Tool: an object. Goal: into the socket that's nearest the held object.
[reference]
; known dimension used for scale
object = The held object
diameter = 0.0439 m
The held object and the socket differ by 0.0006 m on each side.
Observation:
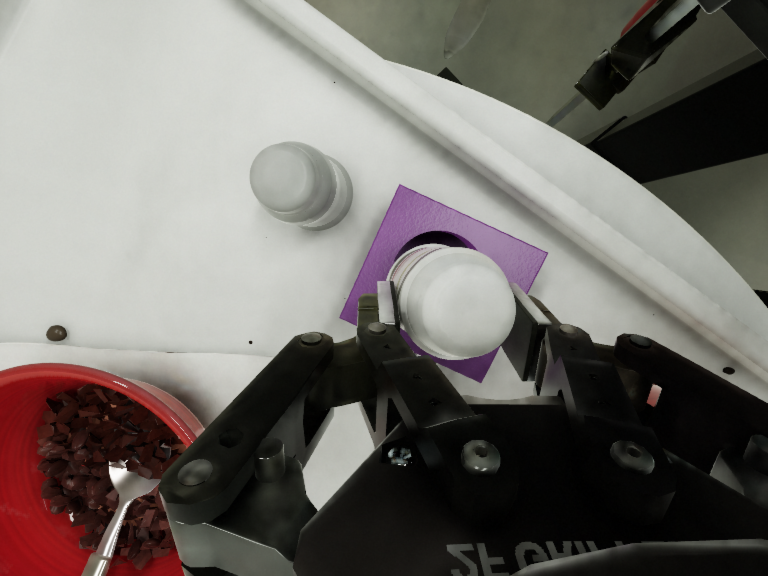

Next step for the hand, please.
Swing the object's tail end 6° left and 3° down in the image, pivoting on its leading end. Shift the object 3 mm right and 5 mm up in the image. Then guide it straight in.
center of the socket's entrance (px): (437, 278)
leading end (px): (432, 291)
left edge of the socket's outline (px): (390, 278)
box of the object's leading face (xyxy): [384, 243, 478, 338]
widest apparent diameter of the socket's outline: 96 px
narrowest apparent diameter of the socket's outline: 94 px
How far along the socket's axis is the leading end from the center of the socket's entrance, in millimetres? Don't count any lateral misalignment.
Unclear when looking along the axis: about 0 to 17 mm. A look from the side would settle it.
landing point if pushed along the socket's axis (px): (431, 289)
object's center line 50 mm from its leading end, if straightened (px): (440, 311)
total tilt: 7°
